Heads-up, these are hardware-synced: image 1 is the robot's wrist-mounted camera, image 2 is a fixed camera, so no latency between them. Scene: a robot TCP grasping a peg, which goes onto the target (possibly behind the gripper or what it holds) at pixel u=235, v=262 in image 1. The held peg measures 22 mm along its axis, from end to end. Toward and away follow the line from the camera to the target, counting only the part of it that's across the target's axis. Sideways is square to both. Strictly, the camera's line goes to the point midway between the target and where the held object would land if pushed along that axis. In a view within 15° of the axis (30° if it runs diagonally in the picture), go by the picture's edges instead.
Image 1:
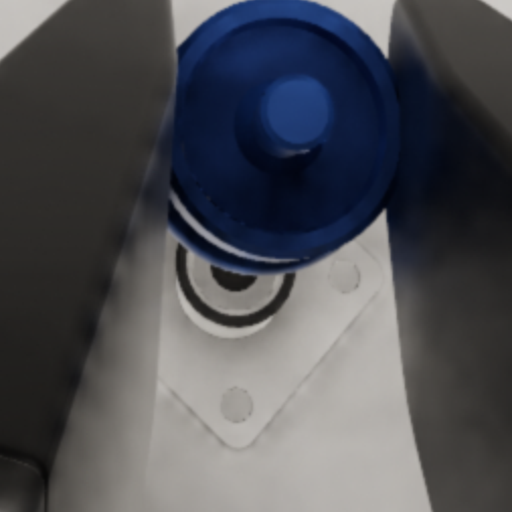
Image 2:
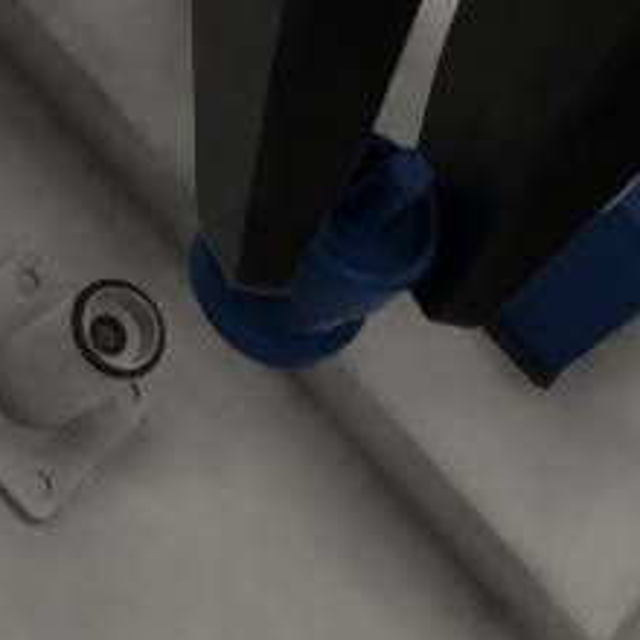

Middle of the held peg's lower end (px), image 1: (257, 145)
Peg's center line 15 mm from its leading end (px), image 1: (283, 123)
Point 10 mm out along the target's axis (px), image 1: (240, 248)
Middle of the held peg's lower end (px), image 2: (272, 283)
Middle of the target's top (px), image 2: (121, 327)
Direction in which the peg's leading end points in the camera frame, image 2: [-0.51, 0.35, 0.79]
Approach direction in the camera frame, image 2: [-0.56, 0.28, 0.78]
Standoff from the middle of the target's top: 24.9 mm
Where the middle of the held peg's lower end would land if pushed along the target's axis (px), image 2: (116, 377)
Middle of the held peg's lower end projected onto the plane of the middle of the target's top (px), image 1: (242, 197)
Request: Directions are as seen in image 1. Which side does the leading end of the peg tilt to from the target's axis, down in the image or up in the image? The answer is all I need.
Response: Up
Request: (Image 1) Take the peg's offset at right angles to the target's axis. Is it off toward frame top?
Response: Yes
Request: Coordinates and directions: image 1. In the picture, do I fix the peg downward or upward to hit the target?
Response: Fix it downward in the picture.
